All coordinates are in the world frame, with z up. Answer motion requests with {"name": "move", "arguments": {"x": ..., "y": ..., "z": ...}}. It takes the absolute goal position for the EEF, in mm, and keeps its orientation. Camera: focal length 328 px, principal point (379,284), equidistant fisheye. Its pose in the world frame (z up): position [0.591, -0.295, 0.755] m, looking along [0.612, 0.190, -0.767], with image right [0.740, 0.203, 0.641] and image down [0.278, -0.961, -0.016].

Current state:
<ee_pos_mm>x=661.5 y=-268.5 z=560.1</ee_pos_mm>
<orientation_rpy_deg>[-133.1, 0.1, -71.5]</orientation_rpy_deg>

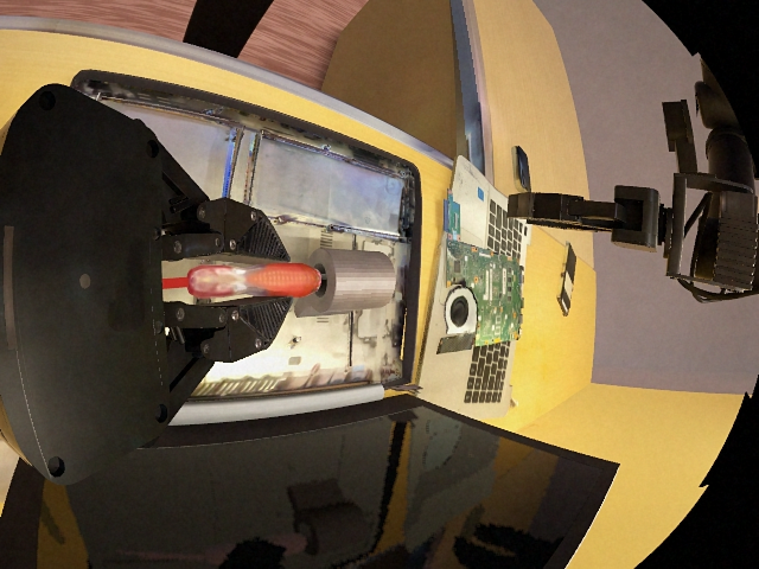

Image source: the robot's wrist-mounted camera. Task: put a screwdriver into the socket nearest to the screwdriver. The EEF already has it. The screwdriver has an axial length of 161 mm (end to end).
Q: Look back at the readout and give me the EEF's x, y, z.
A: x=661.5 y=-268.5 z=560.1
